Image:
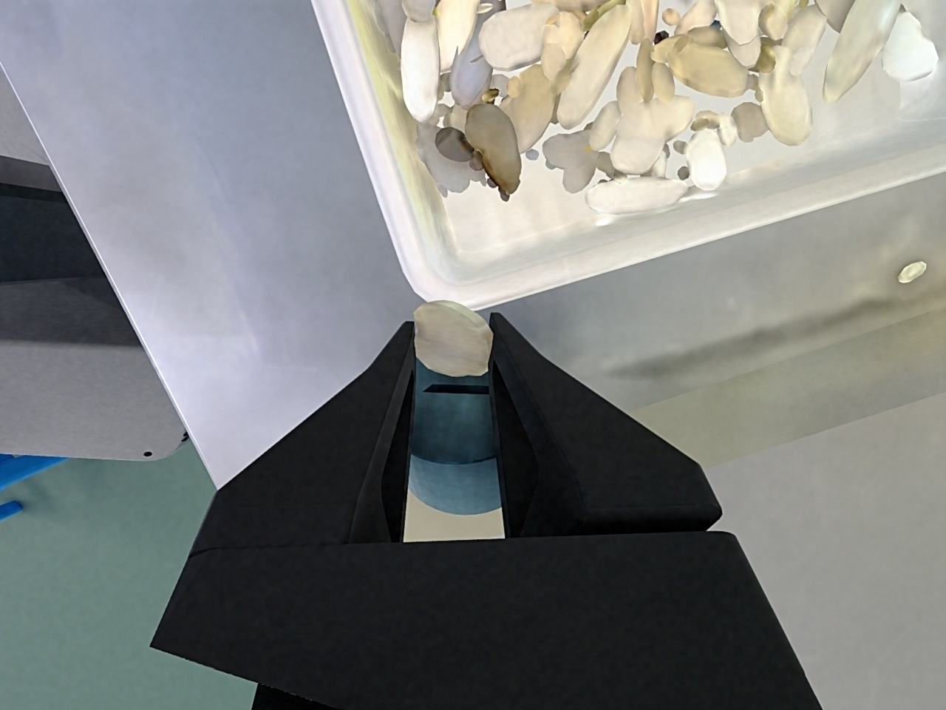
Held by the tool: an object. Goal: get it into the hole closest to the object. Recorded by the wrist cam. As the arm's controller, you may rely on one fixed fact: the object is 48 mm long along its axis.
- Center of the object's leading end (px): (458, 374)
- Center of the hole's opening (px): (461, 389)
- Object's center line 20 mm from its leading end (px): (453, 350)
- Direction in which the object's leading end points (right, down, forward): [0.05, 0.42, 0.91]
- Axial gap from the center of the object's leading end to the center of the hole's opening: 2.3 mm
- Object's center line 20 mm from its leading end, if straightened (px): (452, 330)
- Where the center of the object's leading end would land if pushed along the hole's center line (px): (459, 378)

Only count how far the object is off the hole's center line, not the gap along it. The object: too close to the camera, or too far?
Too far

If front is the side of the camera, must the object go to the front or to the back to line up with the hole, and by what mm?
To the front, 5.1 mm.

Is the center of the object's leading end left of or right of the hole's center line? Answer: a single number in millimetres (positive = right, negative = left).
-0.4

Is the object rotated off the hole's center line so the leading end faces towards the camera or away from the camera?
Away

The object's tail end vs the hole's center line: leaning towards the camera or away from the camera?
Towards
